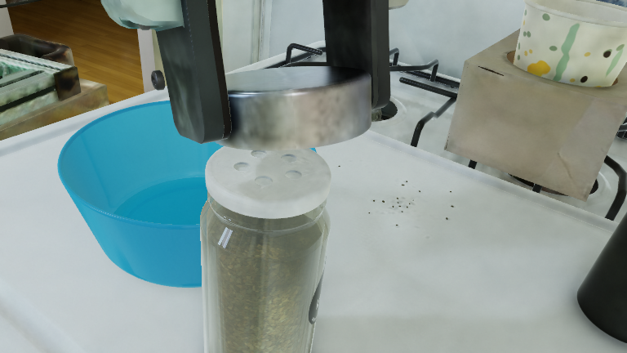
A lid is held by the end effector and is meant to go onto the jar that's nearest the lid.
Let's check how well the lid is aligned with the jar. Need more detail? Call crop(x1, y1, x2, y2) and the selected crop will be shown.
crop(110, 0, 440, 330)
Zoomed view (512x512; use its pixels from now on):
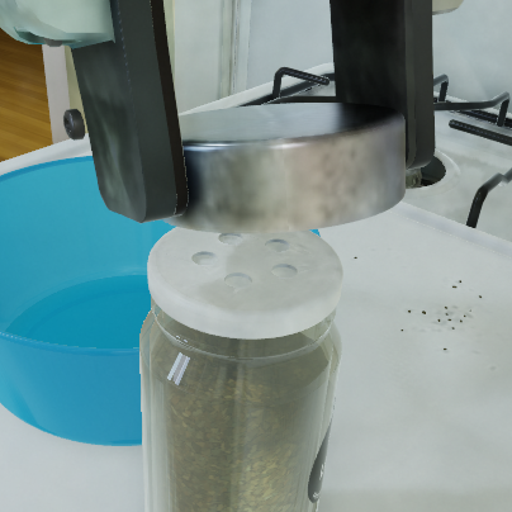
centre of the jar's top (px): (247,257)
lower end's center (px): (279,198)
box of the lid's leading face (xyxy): [152, 171, 405, 235]
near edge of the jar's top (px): (241,315)
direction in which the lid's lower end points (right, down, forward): [0.05, 0.94, 0.34]
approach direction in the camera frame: [-0.10, 0.84, 0.53]
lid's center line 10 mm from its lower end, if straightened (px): (283,146)
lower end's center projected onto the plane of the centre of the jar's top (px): (272,279)
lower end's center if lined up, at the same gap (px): (252,179)
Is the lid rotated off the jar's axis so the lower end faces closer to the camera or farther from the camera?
closer
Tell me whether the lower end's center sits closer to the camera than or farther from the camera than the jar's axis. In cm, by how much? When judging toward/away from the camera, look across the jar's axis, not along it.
closer, 0.7 cm
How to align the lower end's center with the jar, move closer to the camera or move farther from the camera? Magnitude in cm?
farther, 0.7 cm
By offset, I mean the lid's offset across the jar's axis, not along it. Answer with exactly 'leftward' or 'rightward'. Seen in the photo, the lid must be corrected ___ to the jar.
leftward
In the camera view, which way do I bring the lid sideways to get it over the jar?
To the left
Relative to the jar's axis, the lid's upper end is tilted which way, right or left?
left
